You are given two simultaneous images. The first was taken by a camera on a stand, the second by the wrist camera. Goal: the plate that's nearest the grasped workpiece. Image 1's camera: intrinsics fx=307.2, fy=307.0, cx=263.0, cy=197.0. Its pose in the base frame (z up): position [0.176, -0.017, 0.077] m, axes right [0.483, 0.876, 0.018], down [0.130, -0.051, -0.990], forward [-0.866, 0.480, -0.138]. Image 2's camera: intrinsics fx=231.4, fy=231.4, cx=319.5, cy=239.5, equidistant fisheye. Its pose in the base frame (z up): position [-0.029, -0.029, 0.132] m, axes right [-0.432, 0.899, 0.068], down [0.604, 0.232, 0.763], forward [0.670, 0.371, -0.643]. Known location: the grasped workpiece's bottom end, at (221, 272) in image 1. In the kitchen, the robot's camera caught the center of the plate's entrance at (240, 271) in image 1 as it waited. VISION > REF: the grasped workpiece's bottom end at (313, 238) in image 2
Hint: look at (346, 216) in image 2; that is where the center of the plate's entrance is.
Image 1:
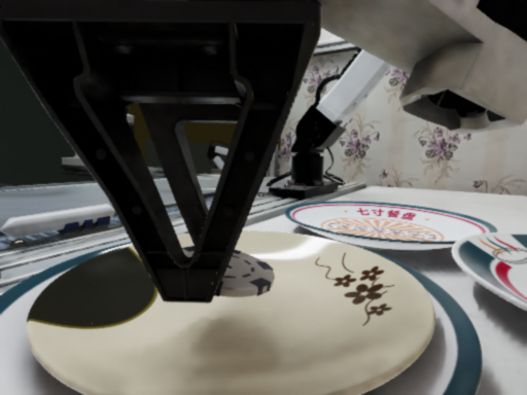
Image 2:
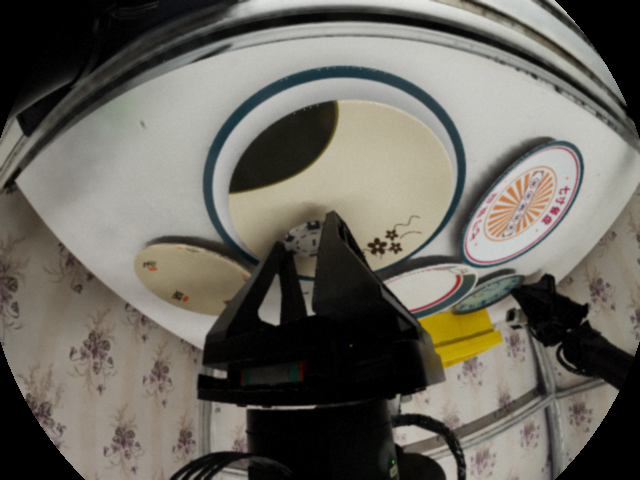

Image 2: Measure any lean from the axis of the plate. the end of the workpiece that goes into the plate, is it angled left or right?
left
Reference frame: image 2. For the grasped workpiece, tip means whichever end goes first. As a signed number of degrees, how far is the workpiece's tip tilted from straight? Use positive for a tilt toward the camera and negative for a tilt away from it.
+9°
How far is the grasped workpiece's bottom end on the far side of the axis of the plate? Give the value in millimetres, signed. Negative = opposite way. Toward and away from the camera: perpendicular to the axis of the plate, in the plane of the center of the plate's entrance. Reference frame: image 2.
7
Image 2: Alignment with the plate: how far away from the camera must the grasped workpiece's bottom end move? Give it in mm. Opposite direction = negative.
-7
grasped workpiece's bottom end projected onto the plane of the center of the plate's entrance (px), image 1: (221, 295)
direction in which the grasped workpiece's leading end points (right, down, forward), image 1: [-0.20, 0.97, 0.13]
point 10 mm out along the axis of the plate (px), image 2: (349, 227)
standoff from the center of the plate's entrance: 9 mm
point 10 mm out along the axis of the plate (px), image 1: (240, 250)
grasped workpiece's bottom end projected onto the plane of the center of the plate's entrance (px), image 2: (312, 228)
